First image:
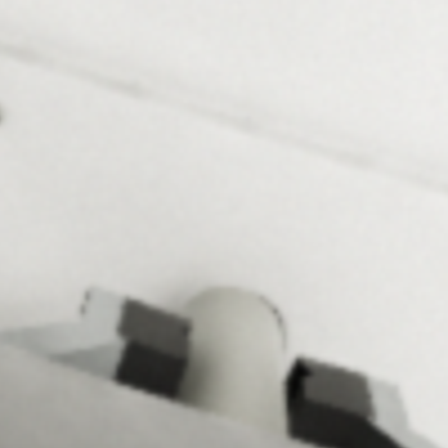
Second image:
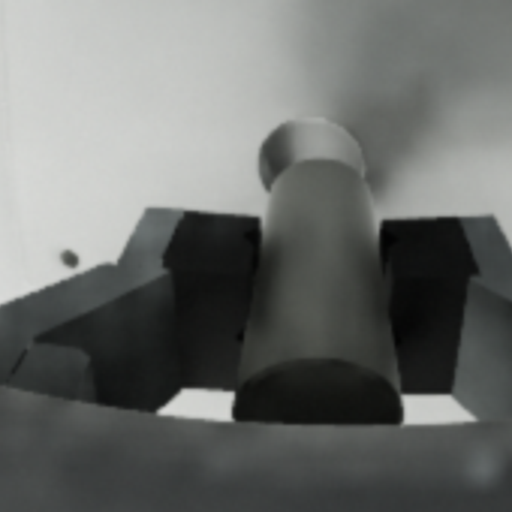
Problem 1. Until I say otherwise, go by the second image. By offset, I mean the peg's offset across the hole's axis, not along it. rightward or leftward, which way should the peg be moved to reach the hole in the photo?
leftward
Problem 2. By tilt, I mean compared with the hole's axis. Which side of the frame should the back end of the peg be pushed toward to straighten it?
Left
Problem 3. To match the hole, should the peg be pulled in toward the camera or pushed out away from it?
Pulled in
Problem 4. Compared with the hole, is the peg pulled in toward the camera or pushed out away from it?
Pushed out
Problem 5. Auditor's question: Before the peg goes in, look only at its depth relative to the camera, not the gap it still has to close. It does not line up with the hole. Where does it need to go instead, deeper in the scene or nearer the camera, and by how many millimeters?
Nearer the camera, 3.0 mm
